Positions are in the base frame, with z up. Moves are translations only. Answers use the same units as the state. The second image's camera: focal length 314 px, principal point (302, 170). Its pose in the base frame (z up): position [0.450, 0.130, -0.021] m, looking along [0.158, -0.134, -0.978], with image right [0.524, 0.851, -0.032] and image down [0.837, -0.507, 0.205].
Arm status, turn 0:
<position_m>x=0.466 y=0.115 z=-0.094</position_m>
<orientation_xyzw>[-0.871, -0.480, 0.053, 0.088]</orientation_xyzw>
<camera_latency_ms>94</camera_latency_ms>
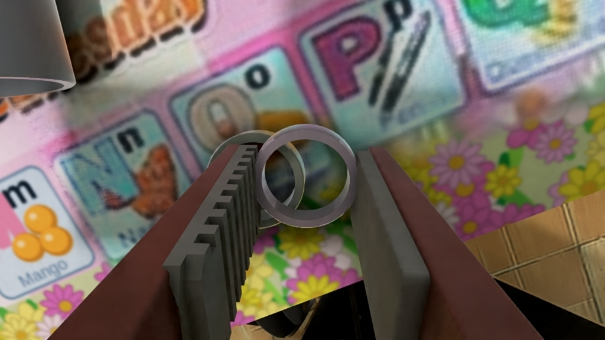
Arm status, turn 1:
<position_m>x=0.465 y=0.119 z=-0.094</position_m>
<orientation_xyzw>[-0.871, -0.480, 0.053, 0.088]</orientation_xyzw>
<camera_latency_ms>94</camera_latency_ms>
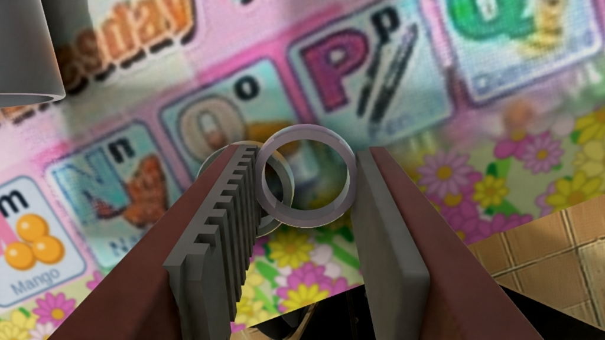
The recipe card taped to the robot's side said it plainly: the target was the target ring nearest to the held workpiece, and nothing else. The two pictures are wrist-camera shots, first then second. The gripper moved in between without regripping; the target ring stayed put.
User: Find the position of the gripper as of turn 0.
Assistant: x=0.466 y=0.115 z=-0.094
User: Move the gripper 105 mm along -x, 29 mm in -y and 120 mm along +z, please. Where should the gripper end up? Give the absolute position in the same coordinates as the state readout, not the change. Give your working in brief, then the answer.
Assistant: Now at x=0.465 y=0.119 z=-0.094
Move by x=-0.105 y=-0.029 z=0.120
x: 0.465 - 0.105 = 0.360
y: 0.119 - 0.029 = 0.090
z: -0.094 + 0.120 = 0.026
Answer: x=0.360 y=0.090 z=0.026
